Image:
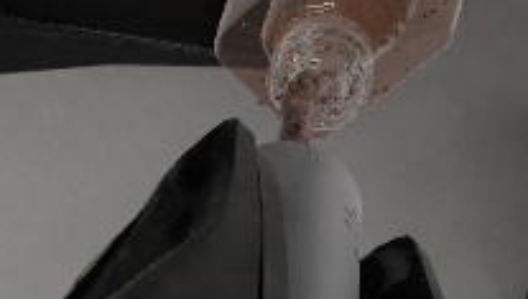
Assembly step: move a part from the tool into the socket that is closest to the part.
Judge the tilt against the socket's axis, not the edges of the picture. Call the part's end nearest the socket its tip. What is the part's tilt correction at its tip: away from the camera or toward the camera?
The tip needs 9° toward the camera.
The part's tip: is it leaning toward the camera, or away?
away
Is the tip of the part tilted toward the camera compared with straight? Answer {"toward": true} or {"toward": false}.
{"toward": false}
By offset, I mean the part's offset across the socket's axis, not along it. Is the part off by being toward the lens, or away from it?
Toward the lens, 1.7 mm.
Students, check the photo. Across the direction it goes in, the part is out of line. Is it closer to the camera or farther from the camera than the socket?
Closer
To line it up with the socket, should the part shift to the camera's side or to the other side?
the other side
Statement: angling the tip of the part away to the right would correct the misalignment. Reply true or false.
true
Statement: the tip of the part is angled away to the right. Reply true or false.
false
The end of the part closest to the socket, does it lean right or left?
It leans left.
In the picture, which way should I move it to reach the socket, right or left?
right
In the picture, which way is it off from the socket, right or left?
left
